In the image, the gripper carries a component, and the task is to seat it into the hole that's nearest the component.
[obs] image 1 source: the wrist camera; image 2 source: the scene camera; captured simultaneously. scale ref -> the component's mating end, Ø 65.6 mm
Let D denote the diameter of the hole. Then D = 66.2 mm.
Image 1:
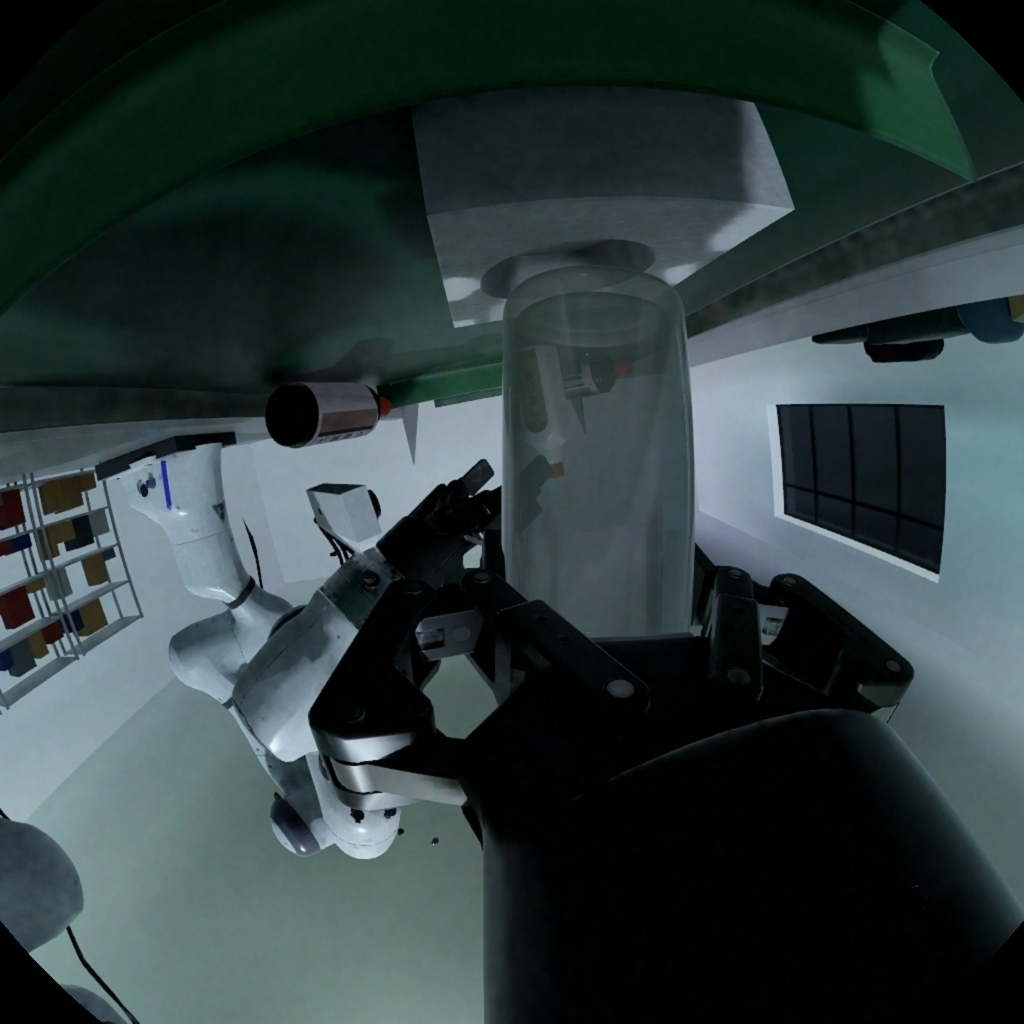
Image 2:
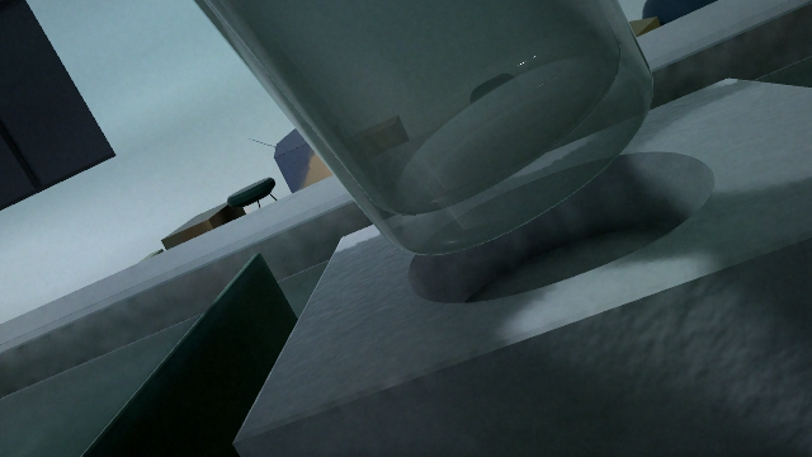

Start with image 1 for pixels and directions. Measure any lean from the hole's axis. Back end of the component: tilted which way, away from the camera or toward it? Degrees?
Toward the camera, 13°
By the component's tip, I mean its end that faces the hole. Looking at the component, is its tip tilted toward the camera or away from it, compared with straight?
away
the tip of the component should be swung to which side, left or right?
left
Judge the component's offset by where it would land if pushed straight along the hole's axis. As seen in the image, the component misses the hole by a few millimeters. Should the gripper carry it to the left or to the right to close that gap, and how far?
To the left, 6.4 mm
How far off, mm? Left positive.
-6.4 mm
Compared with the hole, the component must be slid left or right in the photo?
Left
